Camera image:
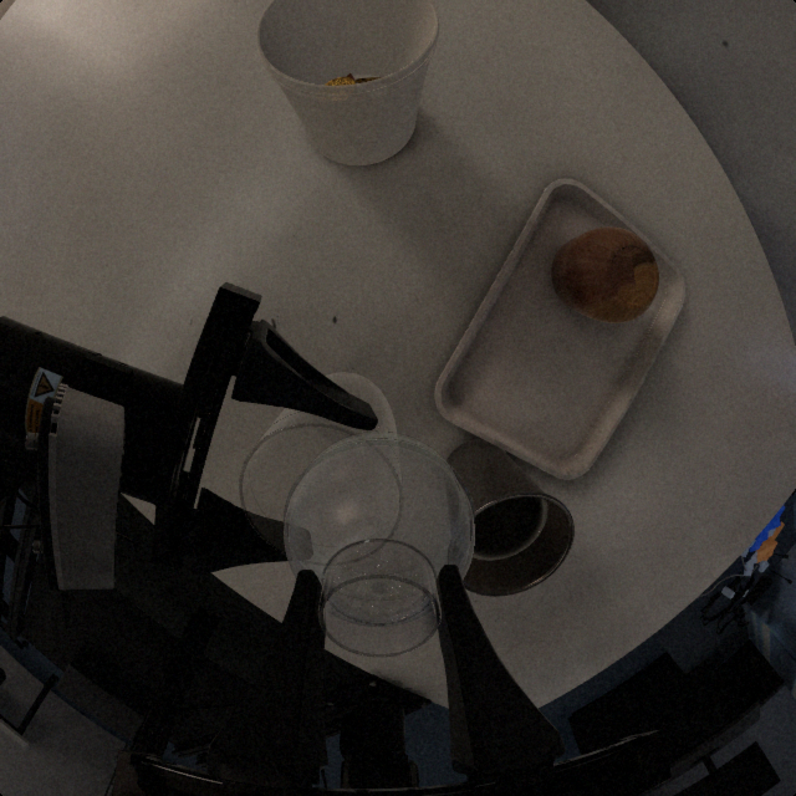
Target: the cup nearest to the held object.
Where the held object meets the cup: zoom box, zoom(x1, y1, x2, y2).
zoom(190, 350, 610, 770)
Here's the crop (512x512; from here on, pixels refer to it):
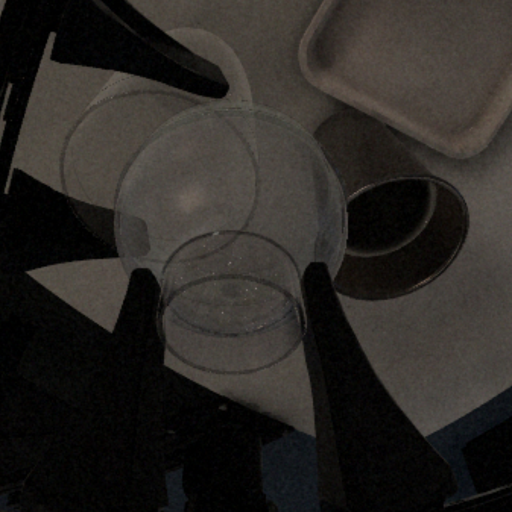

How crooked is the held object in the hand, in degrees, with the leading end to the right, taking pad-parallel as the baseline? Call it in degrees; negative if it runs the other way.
0.4
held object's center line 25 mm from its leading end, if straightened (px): (230, 232)

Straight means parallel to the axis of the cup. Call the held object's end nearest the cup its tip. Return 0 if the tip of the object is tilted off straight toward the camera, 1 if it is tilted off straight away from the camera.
1
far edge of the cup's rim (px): (149, 258)
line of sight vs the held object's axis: 29.0°
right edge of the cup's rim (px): (254, 201)
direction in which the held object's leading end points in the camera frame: [-0.04, -0.21, 0.98]
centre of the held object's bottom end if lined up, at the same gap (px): (154, 194)
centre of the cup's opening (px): (157, 186)
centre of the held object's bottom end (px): (231, 195)
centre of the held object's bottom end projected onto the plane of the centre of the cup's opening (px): (231, 186)
